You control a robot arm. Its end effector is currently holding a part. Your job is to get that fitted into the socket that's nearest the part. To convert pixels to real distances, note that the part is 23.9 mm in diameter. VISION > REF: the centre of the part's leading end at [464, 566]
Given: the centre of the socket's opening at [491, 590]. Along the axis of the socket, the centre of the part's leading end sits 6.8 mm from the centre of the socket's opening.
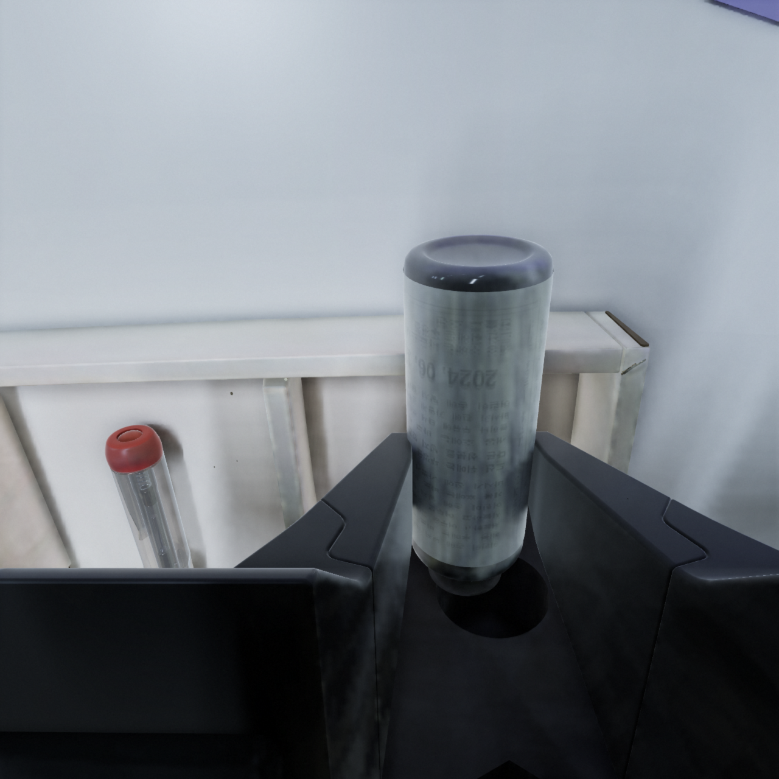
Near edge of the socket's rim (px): [491, 637]
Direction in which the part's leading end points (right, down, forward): [0.04, 0.87, 0.49]
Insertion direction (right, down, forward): [0.05, 0.88, 0.46]
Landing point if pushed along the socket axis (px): [464, 588]
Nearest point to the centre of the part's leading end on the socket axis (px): [492, 568]

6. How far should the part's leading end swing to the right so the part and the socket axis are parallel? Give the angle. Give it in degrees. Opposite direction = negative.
+1.2

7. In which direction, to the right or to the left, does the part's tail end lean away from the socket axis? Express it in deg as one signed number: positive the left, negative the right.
-1.2

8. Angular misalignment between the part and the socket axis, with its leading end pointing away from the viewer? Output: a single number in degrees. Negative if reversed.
+1.3
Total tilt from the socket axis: 1.7 degrees
